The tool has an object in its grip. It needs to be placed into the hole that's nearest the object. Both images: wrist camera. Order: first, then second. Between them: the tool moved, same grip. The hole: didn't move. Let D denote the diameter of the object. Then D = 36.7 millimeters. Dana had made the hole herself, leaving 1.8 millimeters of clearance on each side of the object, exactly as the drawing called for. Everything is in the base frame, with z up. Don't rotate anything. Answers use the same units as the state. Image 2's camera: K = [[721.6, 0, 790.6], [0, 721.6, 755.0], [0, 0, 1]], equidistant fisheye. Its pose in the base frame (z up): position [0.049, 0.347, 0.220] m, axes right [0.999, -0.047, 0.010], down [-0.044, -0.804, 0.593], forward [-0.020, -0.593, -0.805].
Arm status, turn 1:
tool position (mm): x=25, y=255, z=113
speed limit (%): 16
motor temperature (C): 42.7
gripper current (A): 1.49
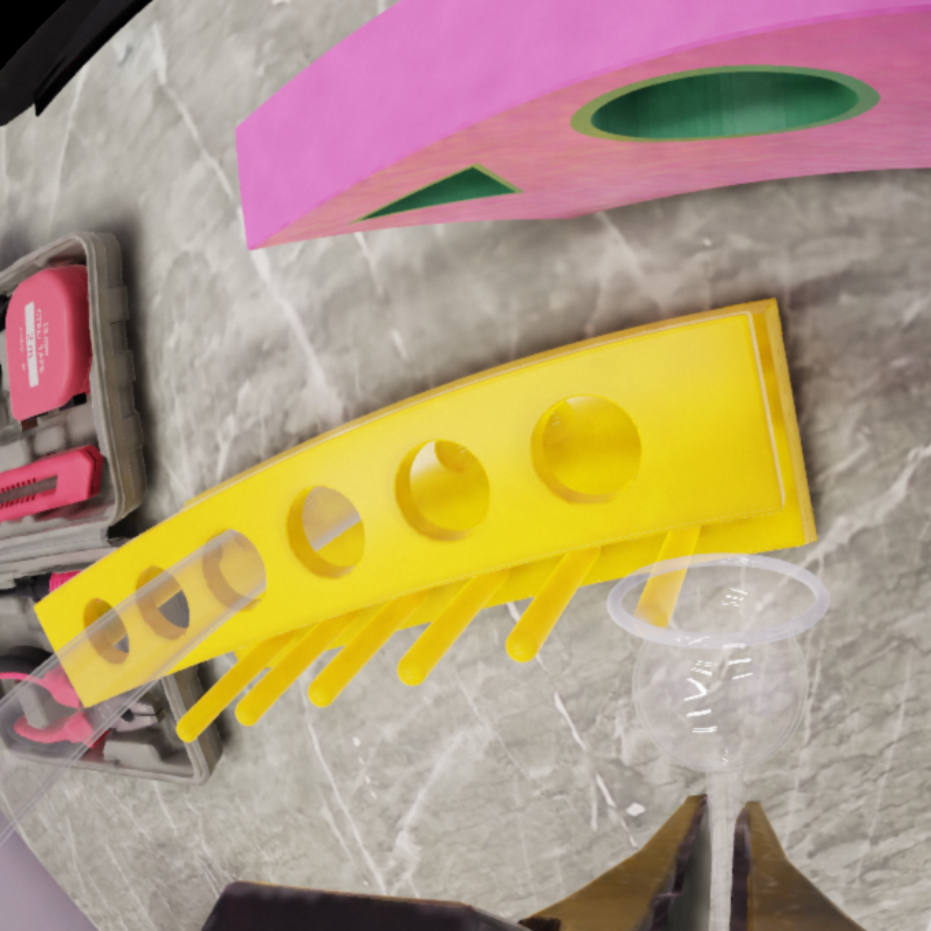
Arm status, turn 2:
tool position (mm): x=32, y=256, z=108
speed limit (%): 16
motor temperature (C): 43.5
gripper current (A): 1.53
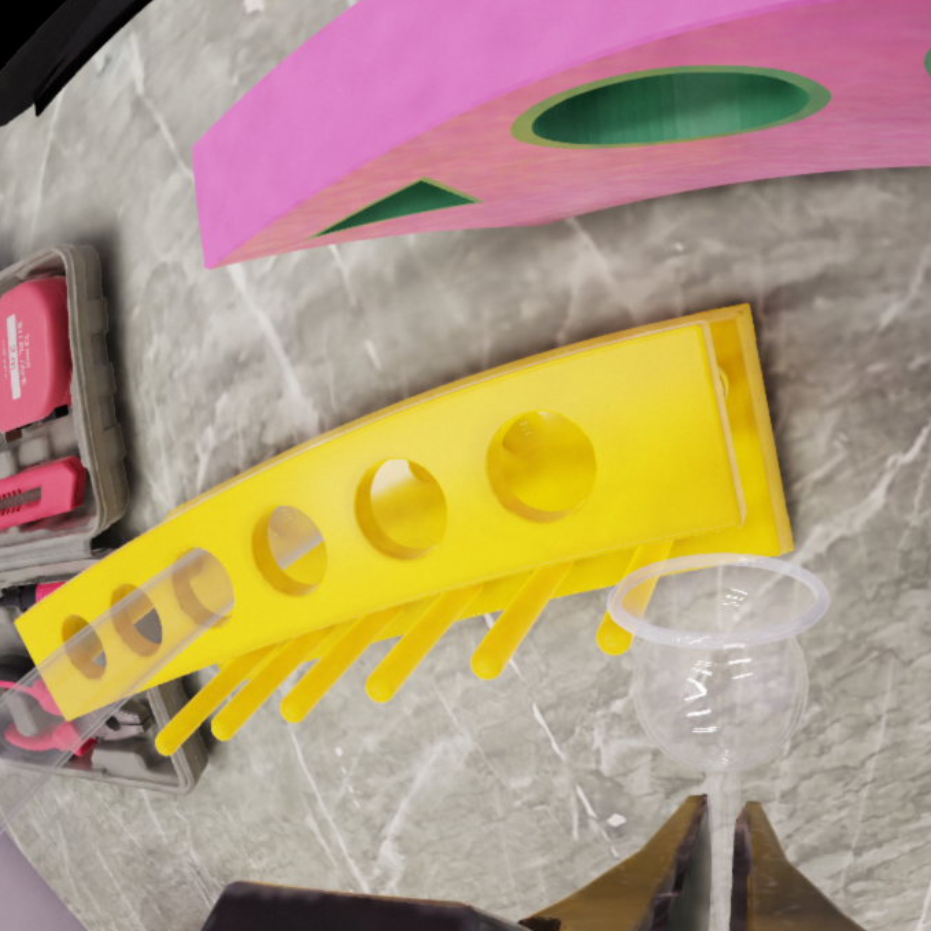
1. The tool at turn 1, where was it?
x=25, y=255, z=113

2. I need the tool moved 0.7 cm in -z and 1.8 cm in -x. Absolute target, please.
x=14, y=256, z=101
